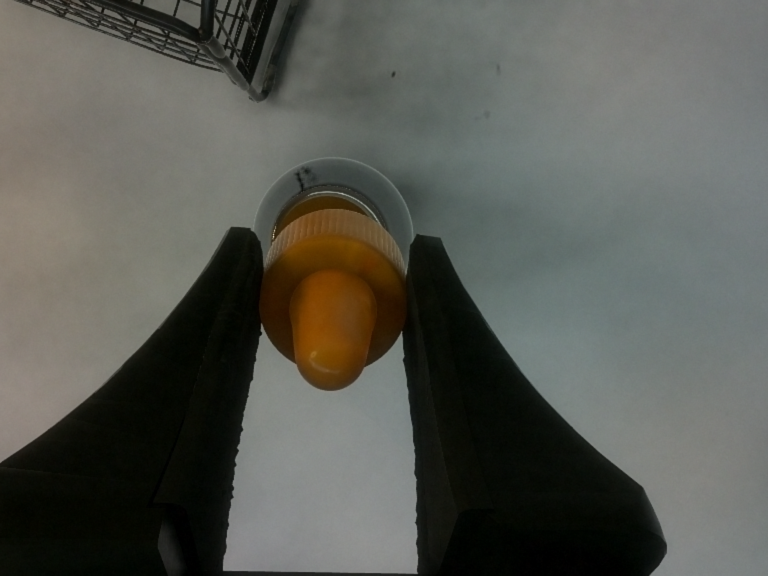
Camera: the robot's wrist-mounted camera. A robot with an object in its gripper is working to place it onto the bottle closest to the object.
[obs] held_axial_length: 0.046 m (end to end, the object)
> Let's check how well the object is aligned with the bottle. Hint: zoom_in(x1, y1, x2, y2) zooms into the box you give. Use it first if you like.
zoom_in(160, 170, 420, 430)
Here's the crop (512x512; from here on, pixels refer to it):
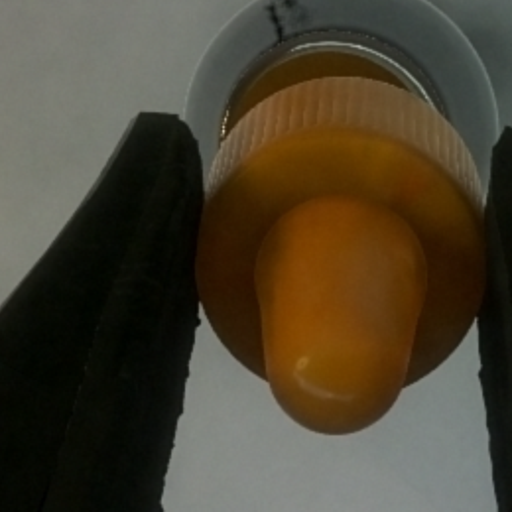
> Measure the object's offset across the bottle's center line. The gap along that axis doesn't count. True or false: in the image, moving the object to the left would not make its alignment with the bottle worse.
True
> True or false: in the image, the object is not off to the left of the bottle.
True
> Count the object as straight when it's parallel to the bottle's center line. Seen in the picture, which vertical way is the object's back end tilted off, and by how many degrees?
Down, 14°
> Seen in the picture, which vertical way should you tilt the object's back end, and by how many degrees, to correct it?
Up, 14°
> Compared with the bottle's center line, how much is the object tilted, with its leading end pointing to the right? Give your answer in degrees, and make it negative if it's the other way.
0
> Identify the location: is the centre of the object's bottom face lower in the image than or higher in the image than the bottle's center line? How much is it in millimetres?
6 mm lower
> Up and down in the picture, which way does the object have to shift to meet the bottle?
Up
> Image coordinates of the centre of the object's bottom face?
(345, 209)
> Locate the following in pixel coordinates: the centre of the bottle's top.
(330, 154)
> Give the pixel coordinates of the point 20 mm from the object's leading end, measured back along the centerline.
(341, 274)
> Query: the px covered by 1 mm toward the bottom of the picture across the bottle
8.1
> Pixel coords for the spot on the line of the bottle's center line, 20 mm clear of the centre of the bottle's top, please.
(325, 163)
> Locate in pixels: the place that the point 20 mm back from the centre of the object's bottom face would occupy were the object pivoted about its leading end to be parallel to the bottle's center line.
(341, 227)
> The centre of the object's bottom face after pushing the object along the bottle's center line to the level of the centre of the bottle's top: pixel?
(346, 200)
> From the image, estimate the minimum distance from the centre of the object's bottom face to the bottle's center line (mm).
6
